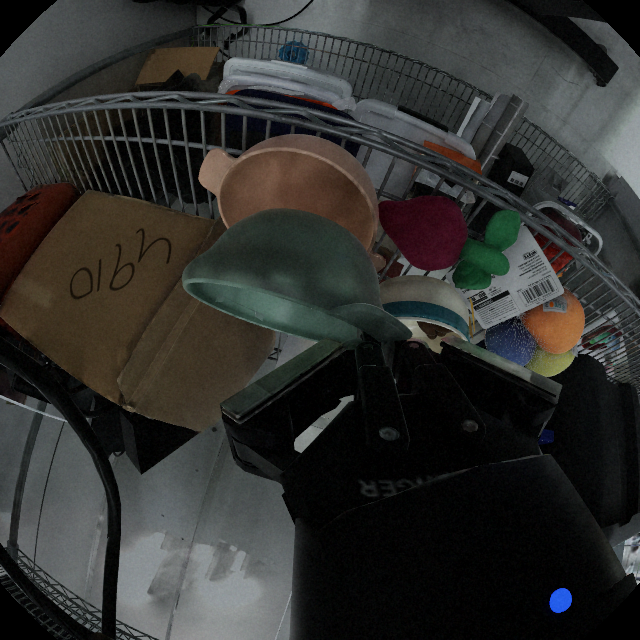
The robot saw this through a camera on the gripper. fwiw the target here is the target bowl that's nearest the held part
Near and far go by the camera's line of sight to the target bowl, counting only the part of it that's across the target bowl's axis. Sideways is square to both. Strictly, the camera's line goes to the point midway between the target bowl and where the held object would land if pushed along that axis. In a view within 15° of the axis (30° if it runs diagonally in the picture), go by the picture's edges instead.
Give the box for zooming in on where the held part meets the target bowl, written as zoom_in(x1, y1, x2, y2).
zoom_in(140, 100, 470, 430)
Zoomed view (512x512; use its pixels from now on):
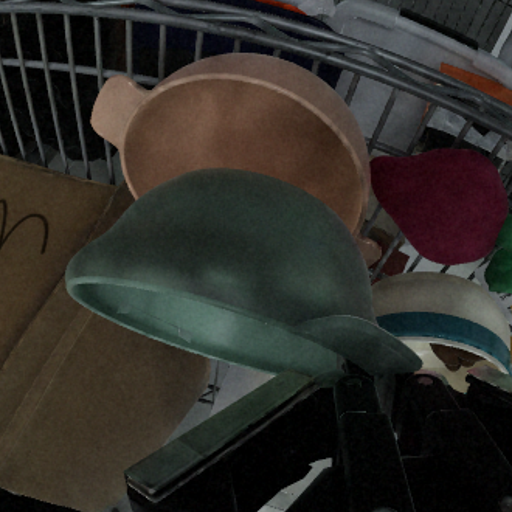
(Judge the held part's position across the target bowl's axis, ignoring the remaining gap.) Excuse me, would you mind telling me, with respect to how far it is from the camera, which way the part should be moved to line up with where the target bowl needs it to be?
Farther from the camera
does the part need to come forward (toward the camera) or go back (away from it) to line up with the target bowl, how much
back, 14.4 mm
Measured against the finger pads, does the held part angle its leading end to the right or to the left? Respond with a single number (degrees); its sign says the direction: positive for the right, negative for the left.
15.8
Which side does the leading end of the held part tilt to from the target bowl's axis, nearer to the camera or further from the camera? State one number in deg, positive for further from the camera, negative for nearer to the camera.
-17.0
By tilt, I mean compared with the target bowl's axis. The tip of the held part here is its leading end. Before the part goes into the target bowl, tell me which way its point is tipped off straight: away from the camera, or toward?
Toward
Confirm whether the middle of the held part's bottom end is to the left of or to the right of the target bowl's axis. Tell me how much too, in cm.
Right, 1.41 cm
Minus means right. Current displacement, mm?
-14.1 mm
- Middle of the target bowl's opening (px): [236, 190]
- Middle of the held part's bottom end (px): [257, 222]
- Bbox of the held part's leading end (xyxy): [166, 165, 353, 264]
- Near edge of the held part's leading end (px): [285, 179]
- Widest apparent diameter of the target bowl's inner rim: 247 px
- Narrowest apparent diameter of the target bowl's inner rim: 175 px
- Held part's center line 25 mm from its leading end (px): [239, 279]
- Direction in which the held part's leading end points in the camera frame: [0.27, -0.95, 0.18]
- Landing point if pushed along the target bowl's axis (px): [274, 182]
